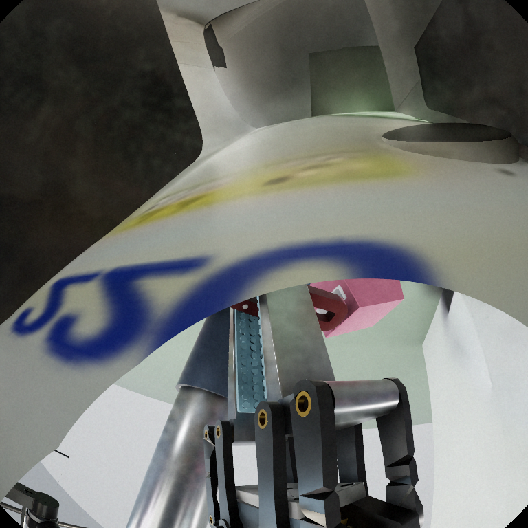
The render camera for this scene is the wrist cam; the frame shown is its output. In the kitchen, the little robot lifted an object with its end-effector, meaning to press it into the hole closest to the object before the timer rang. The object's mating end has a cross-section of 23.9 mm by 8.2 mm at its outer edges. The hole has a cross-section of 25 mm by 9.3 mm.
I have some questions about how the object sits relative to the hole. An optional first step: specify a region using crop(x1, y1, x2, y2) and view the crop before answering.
crop(300, 270, 400, 370)
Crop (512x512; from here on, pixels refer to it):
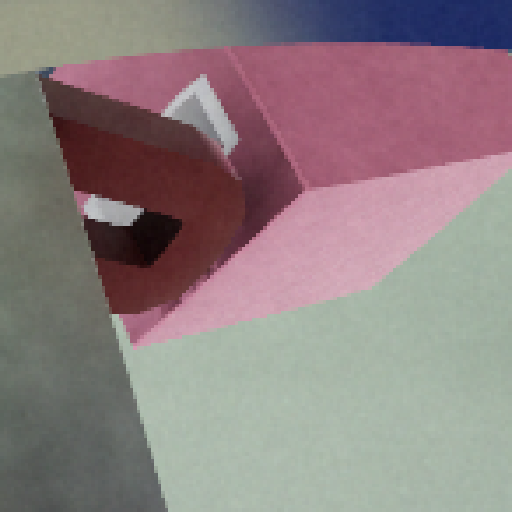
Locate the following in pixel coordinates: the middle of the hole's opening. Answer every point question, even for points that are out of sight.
(156, 176)
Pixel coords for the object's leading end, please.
(207, 237)
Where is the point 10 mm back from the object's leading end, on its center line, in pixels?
(144, 221)
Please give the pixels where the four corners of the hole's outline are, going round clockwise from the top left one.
(193, 88), (226, 149), (121, 256), (93, 198)
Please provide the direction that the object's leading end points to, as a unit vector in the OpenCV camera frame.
[0.89, 0.30, 0.34]
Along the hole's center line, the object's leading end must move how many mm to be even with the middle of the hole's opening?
4.0 mm
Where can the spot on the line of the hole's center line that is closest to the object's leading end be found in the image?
(133, 178)
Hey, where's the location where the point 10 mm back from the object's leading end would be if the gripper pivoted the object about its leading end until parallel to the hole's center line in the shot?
(146, 248)
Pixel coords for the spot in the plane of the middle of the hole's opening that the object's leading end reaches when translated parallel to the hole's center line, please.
(230, 233)
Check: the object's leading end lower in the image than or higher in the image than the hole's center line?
lower
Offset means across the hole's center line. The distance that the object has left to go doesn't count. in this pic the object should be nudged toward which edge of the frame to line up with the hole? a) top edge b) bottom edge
a
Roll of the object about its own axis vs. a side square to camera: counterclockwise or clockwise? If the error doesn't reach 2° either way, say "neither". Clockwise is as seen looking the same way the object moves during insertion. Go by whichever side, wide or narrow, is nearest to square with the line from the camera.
clockwise
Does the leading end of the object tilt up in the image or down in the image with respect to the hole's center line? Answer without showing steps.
down
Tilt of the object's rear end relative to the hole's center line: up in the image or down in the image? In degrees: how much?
18° up
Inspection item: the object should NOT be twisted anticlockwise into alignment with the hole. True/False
True
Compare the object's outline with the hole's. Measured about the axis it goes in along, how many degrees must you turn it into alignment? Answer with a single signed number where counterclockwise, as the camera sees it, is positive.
-15 degrees
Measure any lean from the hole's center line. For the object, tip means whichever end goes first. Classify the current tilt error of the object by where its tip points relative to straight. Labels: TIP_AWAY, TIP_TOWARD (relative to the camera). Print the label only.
TIP_TOWARD
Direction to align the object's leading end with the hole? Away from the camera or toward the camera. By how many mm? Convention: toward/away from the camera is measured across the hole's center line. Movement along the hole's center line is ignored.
11.8 mm away
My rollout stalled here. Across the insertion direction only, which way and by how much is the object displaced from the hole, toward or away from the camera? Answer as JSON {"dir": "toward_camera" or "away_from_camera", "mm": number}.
{"dir": "toward_camera", "mm": 11.8}
